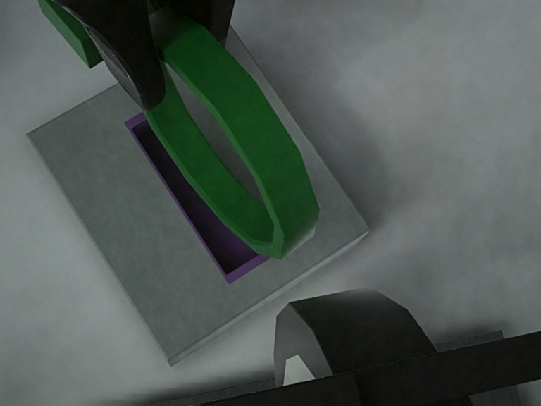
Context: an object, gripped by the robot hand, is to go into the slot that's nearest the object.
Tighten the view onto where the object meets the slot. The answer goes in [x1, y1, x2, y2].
[40, 60, 370, 390]
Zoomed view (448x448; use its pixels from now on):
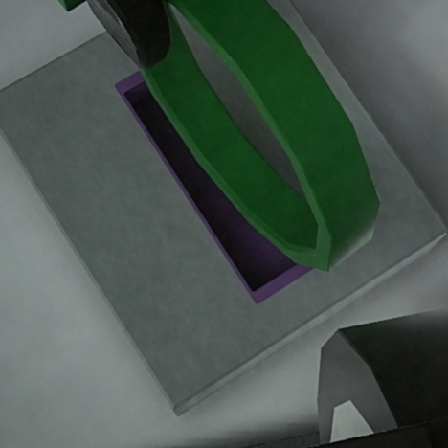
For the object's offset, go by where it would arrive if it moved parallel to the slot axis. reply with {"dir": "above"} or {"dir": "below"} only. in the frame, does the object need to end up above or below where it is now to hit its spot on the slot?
{"dir": "above"}
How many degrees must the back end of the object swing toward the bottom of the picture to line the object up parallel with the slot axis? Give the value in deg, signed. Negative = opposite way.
9
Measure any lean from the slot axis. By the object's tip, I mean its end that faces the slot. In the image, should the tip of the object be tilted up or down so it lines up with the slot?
up
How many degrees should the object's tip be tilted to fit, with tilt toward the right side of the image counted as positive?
-4°
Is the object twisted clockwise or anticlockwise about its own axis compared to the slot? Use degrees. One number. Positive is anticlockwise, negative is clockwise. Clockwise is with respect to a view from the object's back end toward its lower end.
5
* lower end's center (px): [243, 178]
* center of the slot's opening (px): [216, 172]
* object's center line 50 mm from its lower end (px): [235, 74]
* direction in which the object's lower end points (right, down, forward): [-0.03, 0.38, 0.92]
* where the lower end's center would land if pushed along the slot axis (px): [242, 193]
